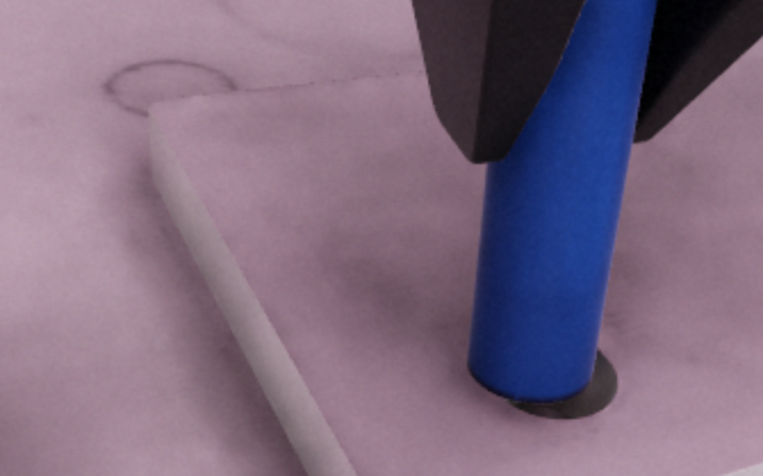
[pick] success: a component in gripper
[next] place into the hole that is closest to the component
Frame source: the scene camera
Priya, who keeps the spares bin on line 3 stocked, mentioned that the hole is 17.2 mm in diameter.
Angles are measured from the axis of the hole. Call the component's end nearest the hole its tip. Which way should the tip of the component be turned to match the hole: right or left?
Left
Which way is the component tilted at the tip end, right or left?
Right
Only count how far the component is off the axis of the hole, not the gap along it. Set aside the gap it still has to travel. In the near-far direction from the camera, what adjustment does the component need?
Move it farther from the camera.
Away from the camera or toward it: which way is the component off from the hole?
toward
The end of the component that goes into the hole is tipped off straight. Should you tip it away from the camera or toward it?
away
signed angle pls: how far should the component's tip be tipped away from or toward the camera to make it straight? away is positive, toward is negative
+5°
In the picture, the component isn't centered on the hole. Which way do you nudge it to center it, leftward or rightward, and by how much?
Rightward, 2.9 mm
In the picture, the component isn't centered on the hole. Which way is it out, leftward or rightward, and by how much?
Leftward, 2.9 mm
